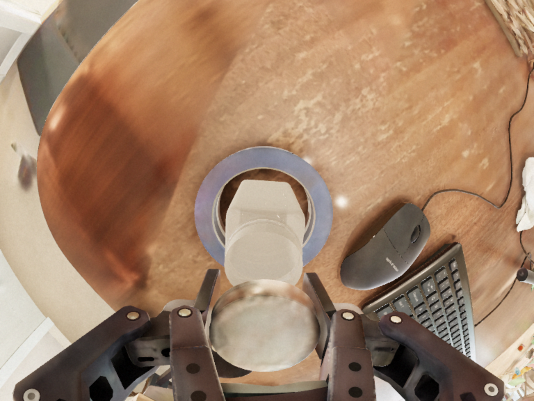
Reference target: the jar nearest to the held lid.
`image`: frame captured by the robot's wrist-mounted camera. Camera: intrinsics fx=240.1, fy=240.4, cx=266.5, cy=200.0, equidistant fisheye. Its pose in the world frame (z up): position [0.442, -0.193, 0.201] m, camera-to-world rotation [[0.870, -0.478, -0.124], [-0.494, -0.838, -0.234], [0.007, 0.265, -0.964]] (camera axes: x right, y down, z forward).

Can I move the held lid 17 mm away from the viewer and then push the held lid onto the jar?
No. That move goes the wrong way. Swing the held lid's back end 4 degrees away from the viewer, pivoting on its leading end. Shift the held lid 17 mm toward the viewer. Then slide it straight on.
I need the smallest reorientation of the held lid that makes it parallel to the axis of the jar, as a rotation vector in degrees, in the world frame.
[3, -2, 0]
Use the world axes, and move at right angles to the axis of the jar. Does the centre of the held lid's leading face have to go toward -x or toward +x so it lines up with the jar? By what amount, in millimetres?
8 mm +x
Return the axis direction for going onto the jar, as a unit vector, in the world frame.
[0.00, 0.00, -1.00]
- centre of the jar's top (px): (263, 268)
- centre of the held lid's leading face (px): (264, 323)
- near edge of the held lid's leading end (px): (264, 278)
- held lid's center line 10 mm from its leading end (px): (264, 338)
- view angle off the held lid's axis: 41 degrees
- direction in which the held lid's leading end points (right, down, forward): [-0.02, -0.20, 0.98]
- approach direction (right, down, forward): [-0.01, -0.26, 0.96]
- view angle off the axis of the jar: 32 degrees
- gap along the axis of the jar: 19 mm
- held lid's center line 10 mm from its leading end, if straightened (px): (264, 339)
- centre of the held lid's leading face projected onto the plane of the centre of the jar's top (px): (264, 296)
